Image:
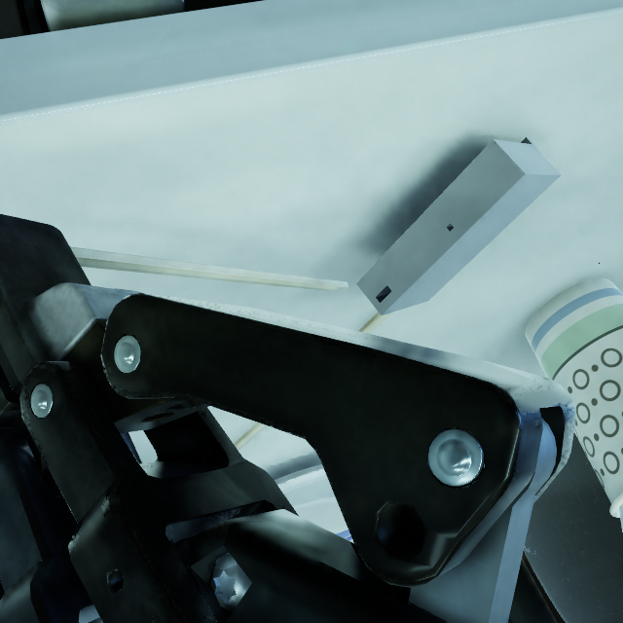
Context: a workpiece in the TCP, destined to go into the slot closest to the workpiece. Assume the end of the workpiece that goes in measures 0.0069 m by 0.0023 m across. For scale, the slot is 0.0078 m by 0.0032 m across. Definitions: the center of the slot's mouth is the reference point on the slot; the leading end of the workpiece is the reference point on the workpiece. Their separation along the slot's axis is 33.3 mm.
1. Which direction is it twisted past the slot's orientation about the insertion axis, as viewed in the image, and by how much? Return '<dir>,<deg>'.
clockwise,27
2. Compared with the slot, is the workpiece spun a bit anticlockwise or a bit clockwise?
clockwise
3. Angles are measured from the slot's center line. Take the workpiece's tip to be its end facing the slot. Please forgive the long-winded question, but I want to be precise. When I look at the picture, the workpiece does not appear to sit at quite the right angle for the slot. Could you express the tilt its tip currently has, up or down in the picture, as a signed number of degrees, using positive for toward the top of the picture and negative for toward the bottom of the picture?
-9°
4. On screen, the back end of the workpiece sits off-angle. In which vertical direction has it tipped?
Up
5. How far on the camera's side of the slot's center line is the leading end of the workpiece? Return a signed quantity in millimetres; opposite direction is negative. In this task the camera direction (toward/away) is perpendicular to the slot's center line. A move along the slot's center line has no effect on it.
2
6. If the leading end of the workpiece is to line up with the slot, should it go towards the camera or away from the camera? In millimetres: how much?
Away, 2 mm
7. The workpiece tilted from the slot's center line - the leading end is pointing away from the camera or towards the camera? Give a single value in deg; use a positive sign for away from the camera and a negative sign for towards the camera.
7
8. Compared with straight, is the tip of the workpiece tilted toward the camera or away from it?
The tip is tilted 7° away from the camera.
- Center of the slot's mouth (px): [383, 294]
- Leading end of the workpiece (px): [340, 286]
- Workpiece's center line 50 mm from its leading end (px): [266, 277]
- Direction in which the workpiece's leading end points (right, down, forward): [0.50, 0.02, 0.87]
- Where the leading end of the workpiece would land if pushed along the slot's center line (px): [384, 276]
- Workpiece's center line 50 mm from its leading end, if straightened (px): [254, 305]
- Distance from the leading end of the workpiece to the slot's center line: 7 mm
